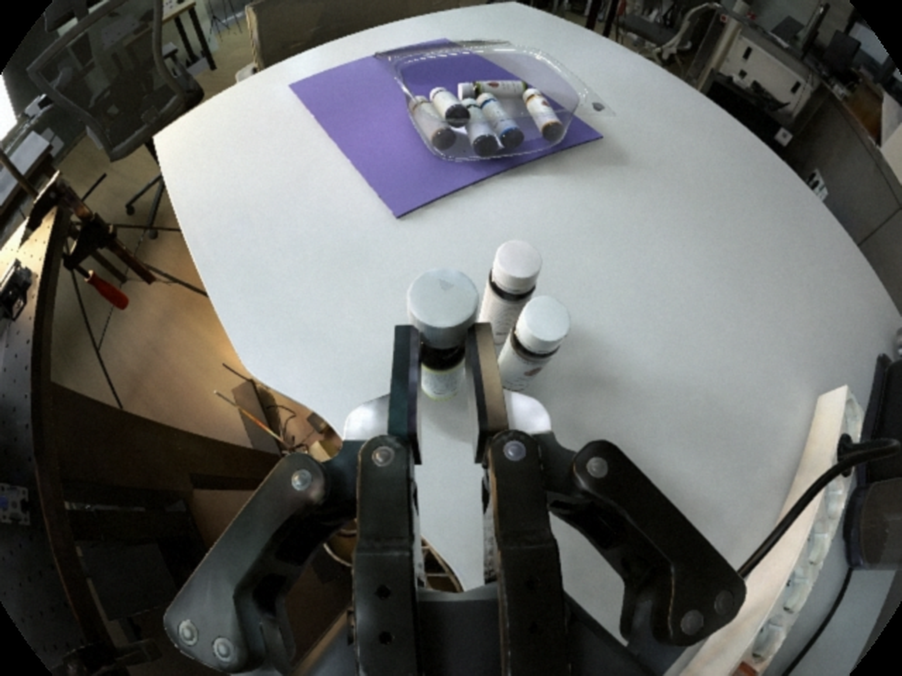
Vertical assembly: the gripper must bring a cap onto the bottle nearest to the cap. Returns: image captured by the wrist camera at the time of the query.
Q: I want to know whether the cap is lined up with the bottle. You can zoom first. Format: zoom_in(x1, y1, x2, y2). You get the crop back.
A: zoom_in(370, 270, 520, 420)
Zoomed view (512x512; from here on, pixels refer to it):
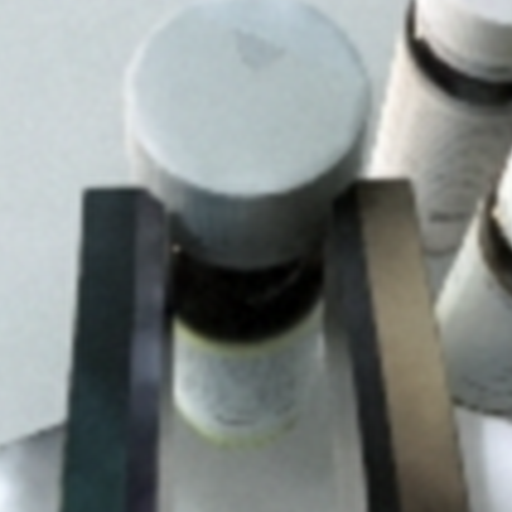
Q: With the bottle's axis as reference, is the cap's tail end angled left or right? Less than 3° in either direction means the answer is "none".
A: none
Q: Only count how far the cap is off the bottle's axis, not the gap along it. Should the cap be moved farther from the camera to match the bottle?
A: Yes
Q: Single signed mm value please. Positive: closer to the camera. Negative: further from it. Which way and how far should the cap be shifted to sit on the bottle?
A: -7.1
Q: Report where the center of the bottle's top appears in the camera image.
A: (241, 226)
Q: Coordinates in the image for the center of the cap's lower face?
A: (245, 165)
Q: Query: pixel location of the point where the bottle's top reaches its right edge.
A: (309, 226)
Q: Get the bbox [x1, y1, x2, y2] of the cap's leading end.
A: [131, 69, 359, 269]
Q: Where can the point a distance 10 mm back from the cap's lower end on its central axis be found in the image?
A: (246, 109)
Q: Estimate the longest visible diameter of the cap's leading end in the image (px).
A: 228
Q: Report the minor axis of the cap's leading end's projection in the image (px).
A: 199
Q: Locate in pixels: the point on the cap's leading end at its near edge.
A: (244, 269)
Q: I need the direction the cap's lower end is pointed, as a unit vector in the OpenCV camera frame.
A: [-0.03, 0.44, 0.90]
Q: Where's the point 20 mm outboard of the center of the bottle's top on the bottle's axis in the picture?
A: (242, 152)
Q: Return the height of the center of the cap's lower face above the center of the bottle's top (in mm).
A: 31.5
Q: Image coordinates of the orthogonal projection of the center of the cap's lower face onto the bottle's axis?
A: (242, 99)
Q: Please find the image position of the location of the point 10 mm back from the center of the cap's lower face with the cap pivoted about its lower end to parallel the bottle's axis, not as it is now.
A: (246, 115)
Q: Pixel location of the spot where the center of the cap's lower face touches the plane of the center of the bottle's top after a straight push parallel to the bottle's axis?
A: (244, 281)
